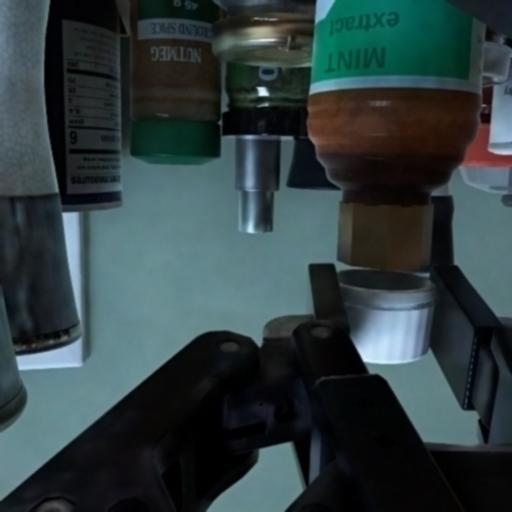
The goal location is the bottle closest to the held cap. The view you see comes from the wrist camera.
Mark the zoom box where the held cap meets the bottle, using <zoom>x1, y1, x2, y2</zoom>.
<zoom>320, 220, 480, 380</zoom>
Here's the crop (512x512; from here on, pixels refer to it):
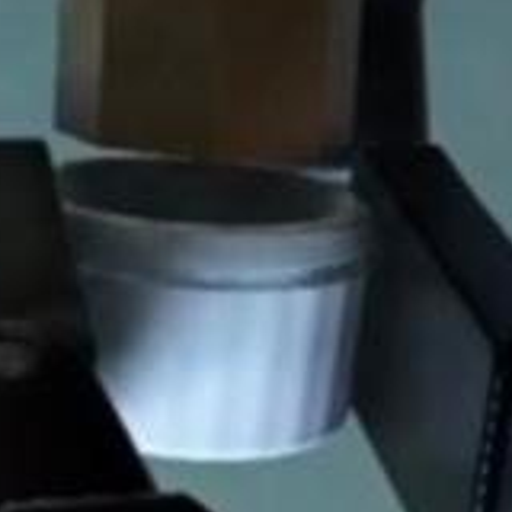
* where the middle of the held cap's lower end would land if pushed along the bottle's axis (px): (197, 138)
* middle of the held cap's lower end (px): (194, 189)
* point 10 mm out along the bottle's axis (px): (194, 251)
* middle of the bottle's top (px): (201, 135)
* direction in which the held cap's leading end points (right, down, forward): [0.02, -0.98, -0.18]
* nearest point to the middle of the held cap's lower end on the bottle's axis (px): (198, 186)
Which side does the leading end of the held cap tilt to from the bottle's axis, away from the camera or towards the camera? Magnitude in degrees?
towards, 1 degree
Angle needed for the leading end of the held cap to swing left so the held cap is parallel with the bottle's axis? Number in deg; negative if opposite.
0
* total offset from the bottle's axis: 1.5 mm
